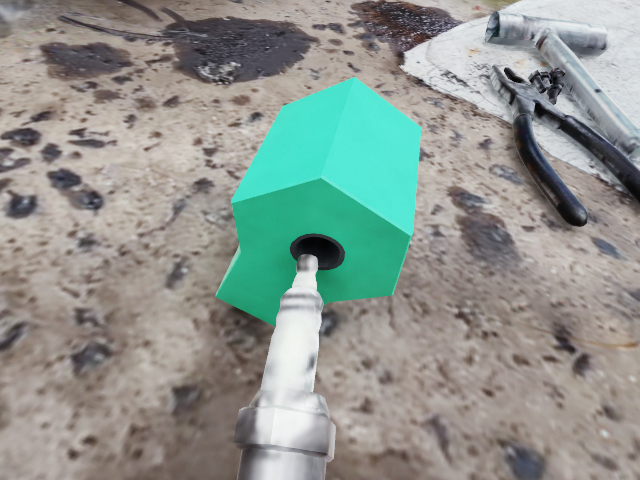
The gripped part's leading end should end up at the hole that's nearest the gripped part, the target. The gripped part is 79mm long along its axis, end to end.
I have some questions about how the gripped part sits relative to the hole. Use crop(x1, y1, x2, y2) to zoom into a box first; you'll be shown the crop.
crop(180, 150, 440, 410)
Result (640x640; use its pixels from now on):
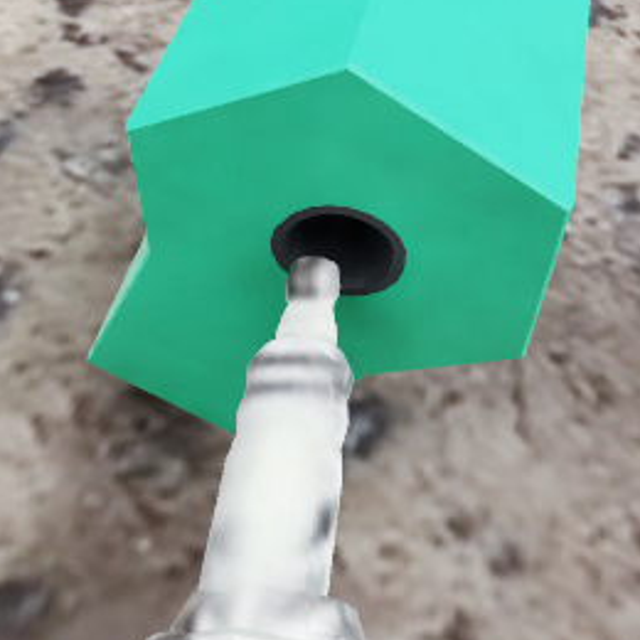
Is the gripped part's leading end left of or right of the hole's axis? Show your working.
Leading end at (315, 268), hole at (337, 252)
Gap along the axis ≈ 2.7 mm
Pushed straight in, it lands at (320, 250)
Its miss has a component of 16.8 px left
Scale that way ≈ 9.01 px/mm
Offset = 16.8 / 9.01 = 1.9 mm
Answer: left
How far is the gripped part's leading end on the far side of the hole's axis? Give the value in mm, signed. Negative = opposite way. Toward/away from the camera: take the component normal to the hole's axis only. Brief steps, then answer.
Leading end at (315, 268), hole at (337, 252)
Gap along the axis ≈ 2.7 mm
Pushed straight in, it lands at (320, 250)
Its miss has a component of 2.4 px farther from the camera
Scale that way ≈ 5.62 px/mm
Offset = 2.4 / 5.62 = 0.4 mm
Answer: 0.4
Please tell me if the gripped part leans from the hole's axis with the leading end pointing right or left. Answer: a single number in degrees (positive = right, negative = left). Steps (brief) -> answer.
Leading end at (315, 268)
30 mm back along its center line: (271, 547)
If it were straight, that would be at (236, 525)
The difference has a component of 40.1 px right
At about 11.05 px/mm, that's 40.1 / 11.05 = 3.6 mm
Its back end leans asin(3.6 / 30) = 7° that way, so its leading end points left
Answer: -7
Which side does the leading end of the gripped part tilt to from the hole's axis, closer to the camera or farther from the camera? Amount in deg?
closer, 7°
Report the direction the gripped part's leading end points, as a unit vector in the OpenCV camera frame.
[0.12, -0.83, 0.55]
